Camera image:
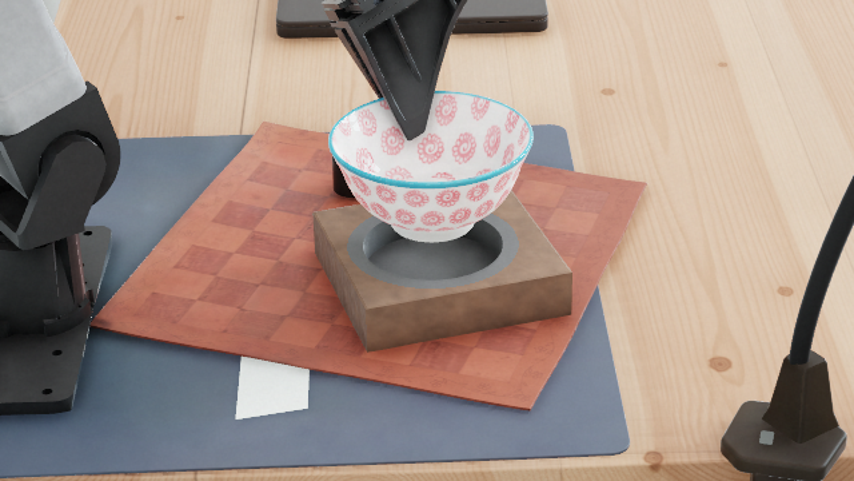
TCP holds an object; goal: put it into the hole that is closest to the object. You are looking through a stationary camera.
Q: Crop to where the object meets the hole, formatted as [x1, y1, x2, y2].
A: [320, 100, 560, 340]
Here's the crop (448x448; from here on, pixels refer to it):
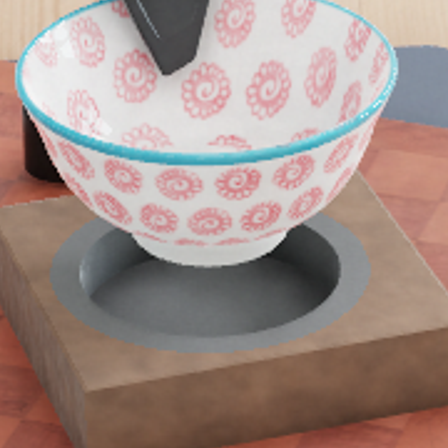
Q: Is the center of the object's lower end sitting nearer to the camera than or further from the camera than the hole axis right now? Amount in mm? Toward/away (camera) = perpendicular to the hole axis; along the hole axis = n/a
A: nearer, 1.4 mm
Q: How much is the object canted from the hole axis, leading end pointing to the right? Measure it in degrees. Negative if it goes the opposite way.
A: 0
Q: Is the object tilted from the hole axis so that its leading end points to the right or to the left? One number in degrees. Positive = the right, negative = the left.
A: 0
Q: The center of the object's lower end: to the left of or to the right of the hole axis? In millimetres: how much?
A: right, 0.3 mm
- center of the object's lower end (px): (210, 228)
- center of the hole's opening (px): (210, 269)
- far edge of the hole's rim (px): (208, 206)
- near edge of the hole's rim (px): (211, 337)
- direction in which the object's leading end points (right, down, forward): [0.03, 0.87, 0.50]
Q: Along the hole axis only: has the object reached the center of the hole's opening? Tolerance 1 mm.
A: no
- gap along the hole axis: 15.9 mm
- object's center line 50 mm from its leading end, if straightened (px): (207, 89)
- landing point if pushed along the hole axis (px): (211, 271)
